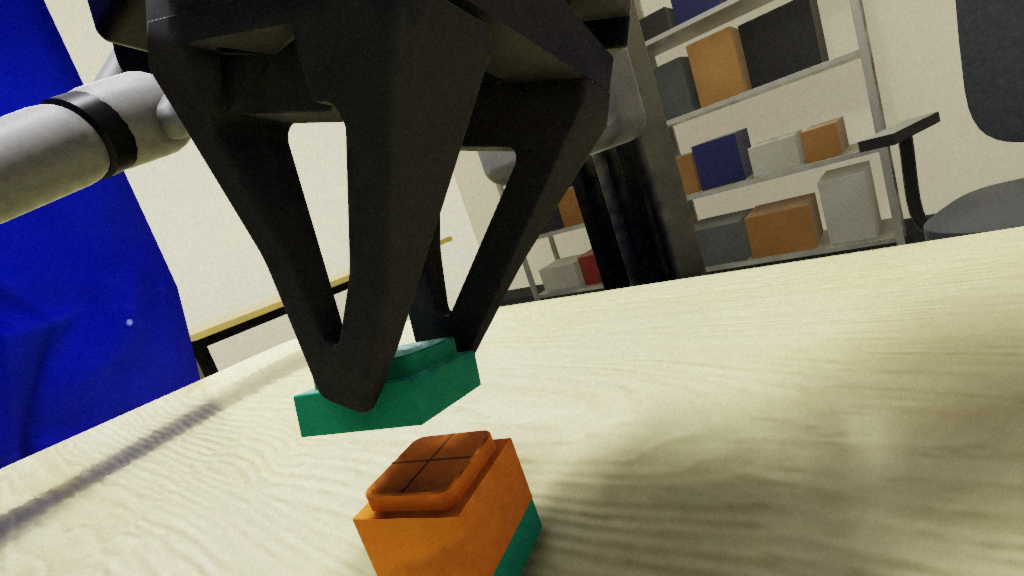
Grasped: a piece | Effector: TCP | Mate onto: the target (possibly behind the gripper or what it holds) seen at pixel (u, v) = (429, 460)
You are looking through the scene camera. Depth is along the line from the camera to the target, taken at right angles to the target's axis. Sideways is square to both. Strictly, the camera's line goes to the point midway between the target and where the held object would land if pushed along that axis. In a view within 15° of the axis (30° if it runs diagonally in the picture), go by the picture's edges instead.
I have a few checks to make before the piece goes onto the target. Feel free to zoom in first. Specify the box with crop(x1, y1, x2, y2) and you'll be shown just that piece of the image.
crop(280, 276, 580, 576)
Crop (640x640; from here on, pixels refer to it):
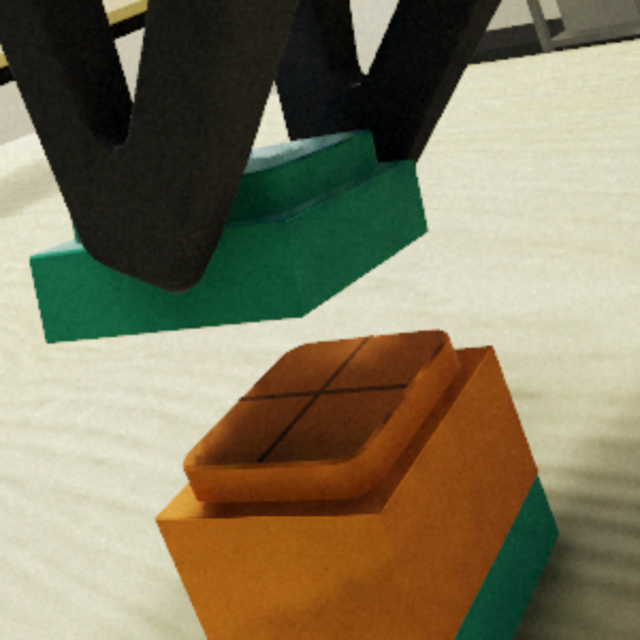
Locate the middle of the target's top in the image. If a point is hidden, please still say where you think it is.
(319, 392)
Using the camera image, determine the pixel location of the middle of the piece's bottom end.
(252, 283)
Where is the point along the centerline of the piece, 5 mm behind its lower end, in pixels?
(243, 241)
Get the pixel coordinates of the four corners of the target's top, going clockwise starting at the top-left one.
(292, 341), (457, 323), (354, 461), (167, 469)
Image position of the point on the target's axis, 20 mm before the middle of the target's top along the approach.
(260, 246)
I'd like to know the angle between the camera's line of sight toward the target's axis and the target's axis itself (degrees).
66 degrees
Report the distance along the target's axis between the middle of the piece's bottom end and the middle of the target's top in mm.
17.5 mm
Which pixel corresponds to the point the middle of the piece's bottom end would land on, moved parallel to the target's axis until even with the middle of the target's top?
(305, 415)
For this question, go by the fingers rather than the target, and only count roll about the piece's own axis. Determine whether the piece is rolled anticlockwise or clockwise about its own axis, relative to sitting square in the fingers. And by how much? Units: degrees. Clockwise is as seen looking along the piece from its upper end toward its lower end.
Anticlockwise, 12 degrees
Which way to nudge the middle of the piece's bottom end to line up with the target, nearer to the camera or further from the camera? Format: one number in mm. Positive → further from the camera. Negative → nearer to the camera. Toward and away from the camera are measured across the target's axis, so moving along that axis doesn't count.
4.1
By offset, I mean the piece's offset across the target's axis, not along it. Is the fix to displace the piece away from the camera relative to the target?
Yes
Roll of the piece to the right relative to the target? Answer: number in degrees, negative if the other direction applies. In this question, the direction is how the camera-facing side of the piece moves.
6
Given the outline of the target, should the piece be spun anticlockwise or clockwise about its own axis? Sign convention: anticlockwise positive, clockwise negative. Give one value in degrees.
-6
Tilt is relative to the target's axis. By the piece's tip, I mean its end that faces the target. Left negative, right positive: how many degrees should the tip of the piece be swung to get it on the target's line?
10°
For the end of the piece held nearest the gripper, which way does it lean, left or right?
right
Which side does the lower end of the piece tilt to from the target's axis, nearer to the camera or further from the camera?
Nearer
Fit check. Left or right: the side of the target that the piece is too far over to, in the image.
Left
